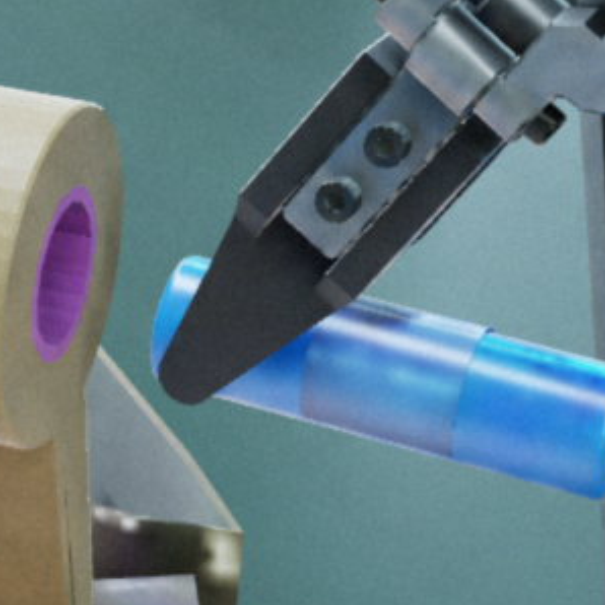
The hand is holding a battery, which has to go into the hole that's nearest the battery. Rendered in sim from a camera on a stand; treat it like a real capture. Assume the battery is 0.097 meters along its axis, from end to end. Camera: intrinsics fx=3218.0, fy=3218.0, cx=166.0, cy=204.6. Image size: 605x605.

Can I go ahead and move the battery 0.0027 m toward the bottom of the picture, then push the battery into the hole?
No. That move goes the wrong way. Tilt the battery's rear end 4° toward the top of the picture, pivoting on its leading end. Shift the battery 0.0027 m toward the top of the picture. Then push it straight in.
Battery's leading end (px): [172, 317]
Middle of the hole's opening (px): [64, 276]
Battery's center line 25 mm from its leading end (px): [343, 362]
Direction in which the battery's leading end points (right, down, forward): [-0.92, -0.24, 0.30]
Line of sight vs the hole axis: 72°
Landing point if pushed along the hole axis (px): [62, 296]
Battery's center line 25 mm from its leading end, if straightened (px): [347, 350]
